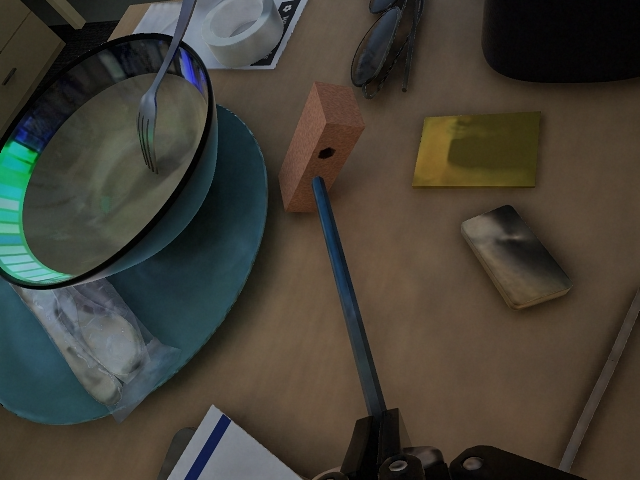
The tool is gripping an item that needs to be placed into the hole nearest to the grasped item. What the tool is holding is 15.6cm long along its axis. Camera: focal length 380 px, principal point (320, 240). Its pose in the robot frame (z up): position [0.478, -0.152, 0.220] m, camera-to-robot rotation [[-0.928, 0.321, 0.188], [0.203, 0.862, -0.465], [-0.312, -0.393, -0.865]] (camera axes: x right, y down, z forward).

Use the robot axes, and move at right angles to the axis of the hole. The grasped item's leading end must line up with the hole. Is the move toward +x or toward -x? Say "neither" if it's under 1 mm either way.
-x

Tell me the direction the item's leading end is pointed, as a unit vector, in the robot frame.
[0.02, -1.00, -0.09]

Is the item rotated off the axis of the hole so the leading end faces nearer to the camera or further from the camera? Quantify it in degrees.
5° further

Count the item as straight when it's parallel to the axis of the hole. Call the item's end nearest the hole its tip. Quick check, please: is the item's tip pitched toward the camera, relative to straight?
No

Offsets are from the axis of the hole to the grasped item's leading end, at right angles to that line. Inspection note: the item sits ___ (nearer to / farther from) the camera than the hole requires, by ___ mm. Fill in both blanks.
Farther from, 9.0 mm

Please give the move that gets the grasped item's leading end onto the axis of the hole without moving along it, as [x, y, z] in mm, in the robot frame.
[-10.4, 0.0, 7.5]

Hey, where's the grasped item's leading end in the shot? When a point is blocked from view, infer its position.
(316, 179)

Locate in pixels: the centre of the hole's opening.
(326, 153)

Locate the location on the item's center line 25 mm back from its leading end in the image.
(325, 214)

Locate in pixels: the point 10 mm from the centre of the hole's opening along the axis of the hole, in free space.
(330, 167)

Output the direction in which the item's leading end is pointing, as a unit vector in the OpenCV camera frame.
[-0.19, -0.82, 0.55]

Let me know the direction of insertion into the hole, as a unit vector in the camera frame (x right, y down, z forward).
[-0.20, -0.86, 0.47]

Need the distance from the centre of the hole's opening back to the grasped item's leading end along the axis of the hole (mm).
9.1

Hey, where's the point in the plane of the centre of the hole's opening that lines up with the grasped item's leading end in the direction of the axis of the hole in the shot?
(313, 167)

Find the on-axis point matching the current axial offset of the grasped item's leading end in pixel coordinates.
(330, 165)
